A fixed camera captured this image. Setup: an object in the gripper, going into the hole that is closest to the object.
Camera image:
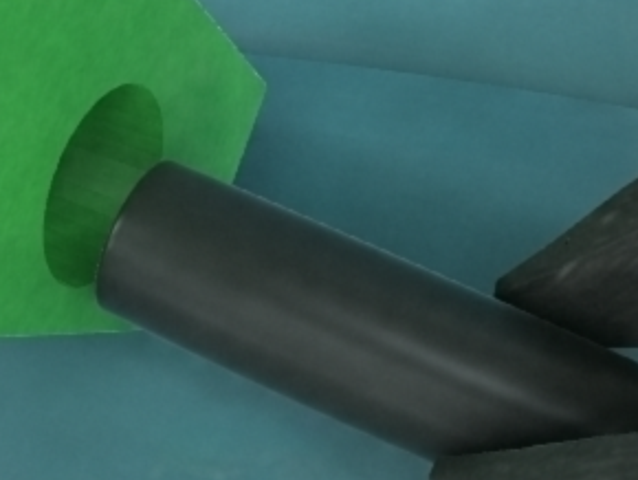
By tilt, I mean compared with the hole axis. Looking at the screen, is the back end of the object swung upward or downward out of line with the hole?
downward
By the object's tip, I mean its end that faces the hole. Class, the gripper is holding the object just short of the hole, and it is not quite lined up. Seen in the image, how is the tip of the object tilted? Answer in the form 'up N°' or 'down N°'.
up 3.1°
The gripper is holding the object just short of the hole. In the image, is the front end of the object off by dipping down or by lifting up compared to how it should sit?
up
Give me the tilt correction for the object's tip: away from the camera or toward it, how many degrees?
Away from the camera, 7.0°
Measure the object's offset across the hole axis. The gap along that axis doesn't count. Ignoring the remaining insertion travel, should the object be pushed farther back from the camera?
No.
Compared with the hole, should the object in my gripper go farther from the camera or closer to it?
It should go closer to the camera.
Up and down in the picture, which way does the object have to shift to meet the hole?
Up
